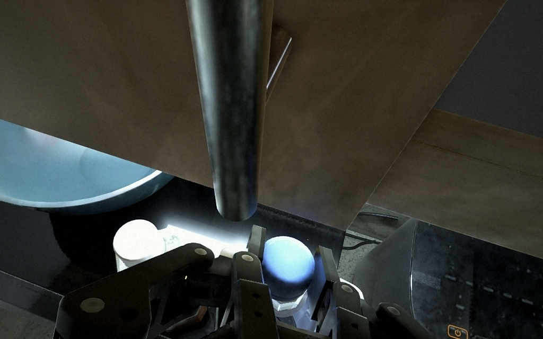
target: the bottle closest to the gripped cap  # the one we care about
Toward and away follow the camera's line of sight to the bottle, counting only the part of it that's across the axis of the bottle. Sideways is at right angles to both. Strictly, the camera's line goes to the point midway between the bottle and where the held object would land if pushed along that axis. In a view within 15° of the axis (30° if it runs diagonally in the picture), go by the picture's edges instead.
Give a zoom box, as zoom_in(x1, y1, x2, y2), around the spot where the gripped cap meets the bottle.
zoom_in(220, 230, 320, 330)
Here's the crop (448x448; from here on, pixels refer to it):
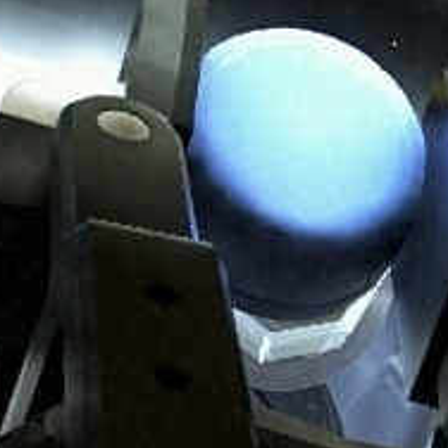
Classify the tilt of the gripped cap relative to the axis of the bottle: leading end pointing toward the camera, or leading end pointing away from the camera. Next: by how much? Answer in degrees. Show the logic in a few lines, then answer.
If it were straight, the gripped cap would be seen about 17° from end-on
It's seen about 33° from end-on
Its upper end leans 33 - 17 = 16° away from the camera, so its leading end points toward the camera
=> Toward, 16 degrees
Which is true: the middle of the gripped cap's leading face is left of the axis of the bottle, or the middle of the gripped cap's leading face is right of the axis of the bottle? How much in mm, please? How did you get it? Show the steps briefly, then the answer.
Leading end at (275, 193), bottle at (290, 234)
Gap along the axis ≈ 12.5 mm
Pushed straight on, it lands at (265, 220)
Its miss has a component of 28.7 px left
Scale that way ≈ 7.91 px/mm
Offset = 28.7 / 7.91 = 3.6 mm
=> Left, 3.6 mm
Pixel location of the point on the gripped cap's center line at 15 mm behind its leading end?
(308, 128)
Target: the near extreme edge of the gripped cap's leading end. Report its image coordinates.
(227, 307)
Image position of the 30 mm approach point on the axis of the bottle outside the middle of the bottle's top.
(322, 165)
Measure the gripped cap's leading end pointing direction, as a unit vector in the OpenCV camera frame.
[-0.23, 0.71, 0.67]
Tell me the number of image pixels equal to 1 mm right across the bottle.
7.9
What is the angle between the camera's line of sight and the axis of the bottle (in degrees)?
16 degrees
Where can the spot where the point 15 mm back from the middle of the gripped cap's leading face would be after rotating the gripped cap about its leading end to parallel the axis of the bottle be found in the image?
(290, 156)
